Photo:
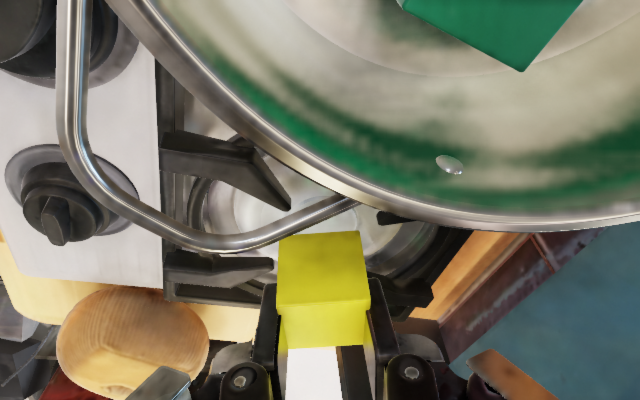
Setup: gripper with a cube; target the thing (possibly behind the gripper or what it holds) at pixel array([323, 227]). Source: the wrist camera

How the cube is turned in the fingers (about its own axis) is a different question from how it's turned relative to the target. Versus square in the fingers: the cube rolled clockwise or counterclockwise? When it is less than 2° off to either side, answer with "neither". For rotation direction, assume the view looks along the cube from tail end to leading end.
neither
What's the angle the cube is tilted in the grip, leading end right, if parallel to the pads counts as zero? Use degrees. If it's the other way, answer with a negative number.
0
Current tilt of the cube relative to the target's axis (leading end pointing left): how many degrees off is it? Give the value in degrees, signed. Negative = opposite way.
-1
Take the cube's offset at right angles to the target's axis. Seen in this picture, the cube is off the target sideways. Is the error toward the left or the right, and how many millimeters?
Toward the left, 2 mm
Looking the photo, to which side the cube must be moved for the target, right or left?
Right
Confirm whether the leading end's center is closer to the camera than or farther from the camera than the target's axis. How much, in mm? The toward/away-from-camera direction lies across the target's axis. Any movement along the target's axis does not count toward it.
7 mm closer
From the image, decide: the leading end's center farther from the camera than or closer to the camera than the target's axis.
Closer
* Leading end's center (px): (321, 257)
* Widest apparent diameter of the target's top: 66 px
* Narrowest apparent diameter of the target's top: 46 px
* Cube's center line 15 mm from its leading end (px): (323, 290)
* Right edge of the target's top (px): (356, 224)
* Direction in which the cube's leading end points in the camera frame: [-0.05, -0.69, 0.73]
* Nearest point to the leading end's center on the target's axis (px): (326, 267)
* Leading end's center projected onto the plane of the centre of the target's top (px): (317, 216)
